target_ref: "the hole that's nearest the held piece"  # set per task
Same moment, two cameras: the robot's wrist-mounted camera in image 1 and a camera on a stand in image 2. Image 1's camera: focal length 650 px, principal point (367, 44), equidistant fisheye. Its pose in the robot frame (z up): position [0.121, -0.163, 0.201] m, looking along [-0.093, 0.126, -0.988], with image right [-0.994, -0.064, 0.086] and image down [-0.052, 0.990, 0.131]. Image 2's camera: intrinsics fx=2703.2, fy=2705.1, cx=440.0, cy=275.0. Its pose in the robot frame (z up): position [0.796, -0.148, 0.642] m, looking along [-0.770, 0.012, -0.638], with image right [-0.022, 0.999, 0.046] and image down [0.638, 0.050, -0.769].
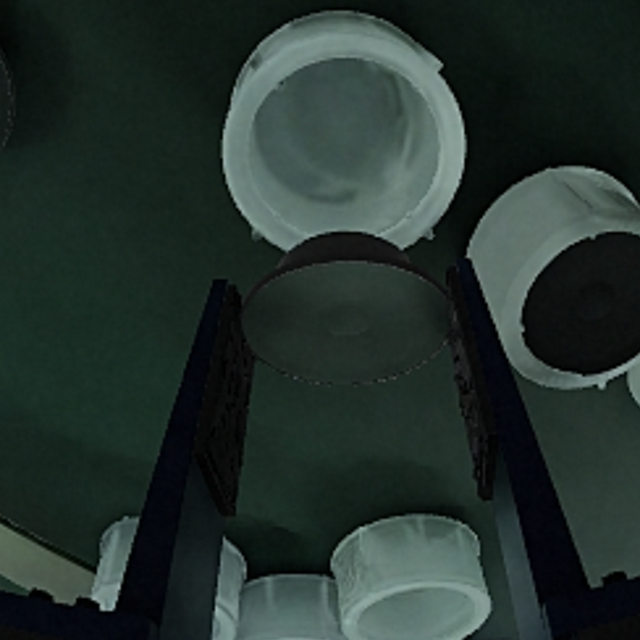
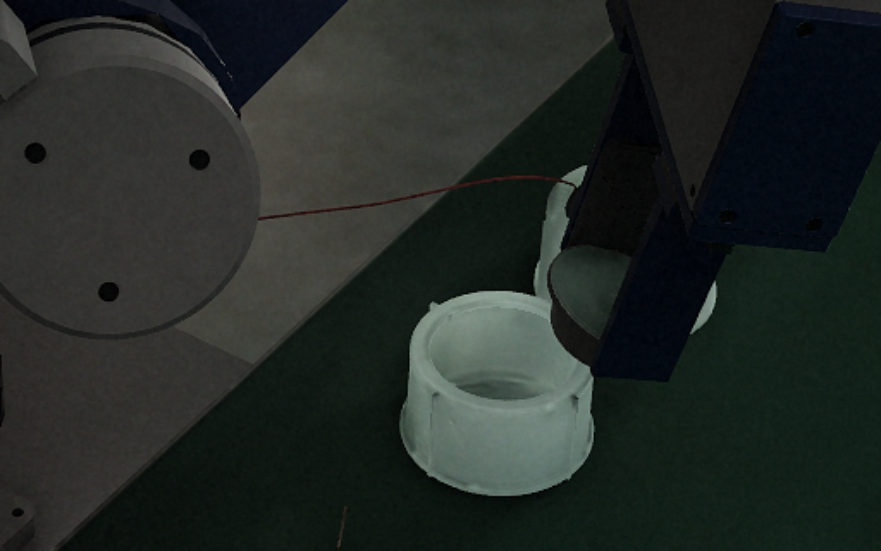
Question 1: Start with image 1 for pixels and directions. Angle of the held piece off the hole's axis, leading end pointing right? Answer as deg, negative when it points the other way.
4
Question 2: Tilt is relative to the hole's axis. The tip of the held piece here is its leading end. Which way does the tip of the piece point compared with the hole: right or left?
Right
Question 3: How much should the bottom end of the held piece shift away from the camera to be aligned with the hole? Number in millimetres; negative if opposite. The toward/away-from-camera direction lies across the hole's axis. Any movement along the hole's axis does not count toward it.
-30.0
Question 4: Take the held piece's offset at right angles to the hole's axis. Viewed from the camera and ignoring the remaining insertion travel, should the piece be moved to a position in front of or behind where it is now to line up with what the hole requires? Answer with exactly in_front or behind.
in_front
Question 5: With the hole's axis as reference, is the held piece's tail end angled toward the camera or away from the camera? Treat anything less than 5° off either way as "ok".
Away
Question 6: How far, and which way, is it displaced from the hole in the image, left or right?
4.4 mm left
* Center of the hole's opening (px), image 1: (345, 155)
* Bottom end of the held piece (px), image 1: (344, 271)
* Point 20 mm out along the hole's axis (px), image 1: (349, 181)
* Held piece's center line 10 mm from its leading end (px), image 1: (345, 300)
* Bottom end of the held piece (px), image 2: (593, 339)
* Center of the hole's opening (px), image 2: (503, 349)
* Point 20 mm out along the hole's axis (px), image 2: (506, 304)
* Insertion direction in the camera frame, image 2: [-0.05, 0.77, 0.64]
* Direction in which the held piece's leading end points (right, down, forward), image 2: [-0.40, 0.70, 0.59]
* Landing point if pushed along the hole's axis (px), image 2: (592, 351)
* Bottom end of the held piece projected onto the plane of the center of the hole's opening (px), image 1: (343, 262)
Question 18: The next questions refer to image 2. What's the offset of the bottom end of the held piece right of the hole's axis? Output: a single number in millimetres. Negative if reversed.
30.1
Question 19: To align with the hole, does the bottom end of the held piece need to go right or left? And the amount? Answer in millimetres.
Left, 30.1 mm
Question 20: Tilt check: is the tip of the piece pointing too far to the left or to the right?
left
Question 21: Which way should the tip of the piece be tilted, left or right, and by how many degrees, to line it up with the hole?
Right, 21 degrees
